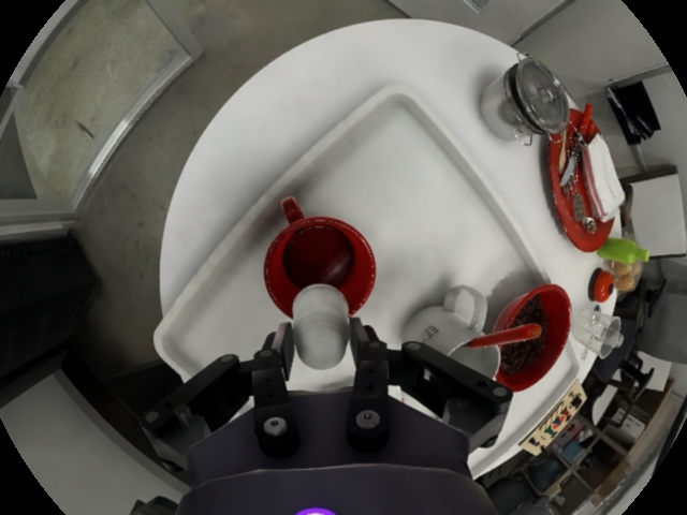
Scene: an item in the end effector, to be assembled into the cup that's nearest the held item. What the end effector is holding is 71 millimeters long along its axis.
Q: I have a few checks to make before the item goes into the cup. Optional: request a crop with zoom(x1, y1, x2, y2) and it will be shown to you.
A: zoom(180, 150, 460, 430)
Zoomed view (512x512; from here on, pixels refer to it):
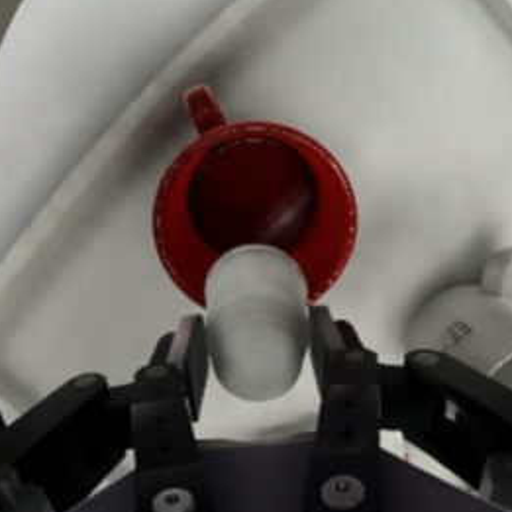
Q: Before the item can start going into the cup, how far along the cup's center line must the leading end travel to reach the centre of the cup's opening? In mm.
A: Can't tell exactly when looking along the axis: roughly 0 to 16 mm. A look from the side would help.
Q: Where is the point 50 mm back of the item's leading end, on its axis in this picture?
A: [257, 341]
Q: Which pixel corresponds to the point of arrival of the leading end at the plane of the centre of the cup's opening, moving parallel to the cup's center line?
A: [255, 291]
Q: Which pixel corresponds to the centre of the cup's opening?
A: [255, 227]
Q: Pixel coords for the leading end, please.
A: [255, 292]
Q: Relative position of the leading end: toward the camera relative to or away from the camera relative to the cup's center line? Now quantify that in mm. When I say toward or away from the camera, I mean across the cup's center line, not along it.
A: away, 30 mm
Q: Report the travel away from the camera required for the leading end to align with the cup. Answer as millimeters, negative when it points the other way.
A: -30
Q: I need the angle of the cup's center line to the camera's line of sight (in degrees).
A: 12°
